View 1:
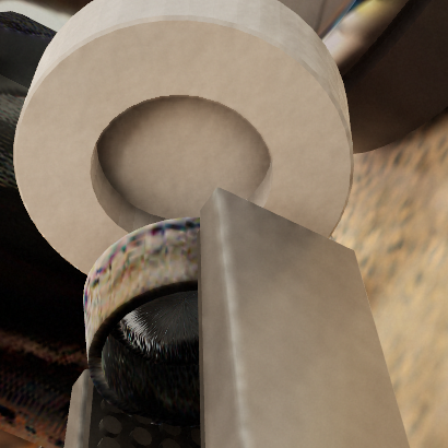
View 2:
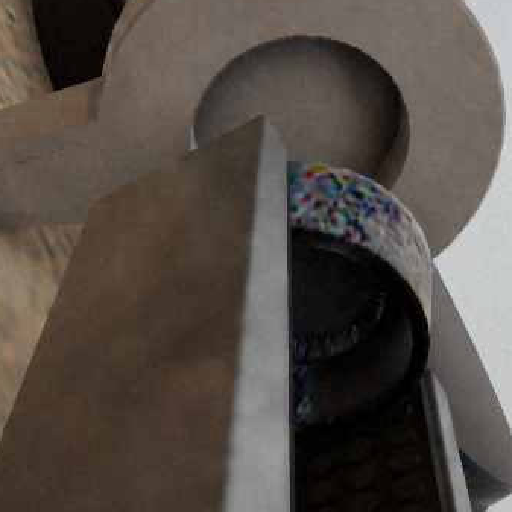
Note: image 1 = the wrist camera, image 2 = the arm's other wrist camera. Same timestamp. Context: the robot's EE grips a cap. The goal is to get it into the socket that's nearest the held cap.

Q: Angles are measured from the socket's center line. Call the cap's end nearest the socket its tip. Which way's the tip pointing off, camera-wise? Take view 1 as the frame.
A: Toward the camera.

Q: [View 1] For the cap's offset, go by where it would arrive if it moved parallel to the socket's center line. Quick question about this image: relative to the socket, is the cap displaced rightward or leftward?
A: It's displaced rightward.

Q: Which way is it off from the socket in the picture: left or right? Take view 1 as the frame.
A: Right

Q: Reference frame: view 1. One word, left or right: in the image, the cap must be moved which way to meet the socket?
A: left

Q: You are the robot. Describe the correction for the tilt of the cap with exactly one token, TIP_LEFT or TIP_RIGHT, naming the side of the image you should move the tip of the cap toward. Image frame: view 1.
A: TIP_RIGHT
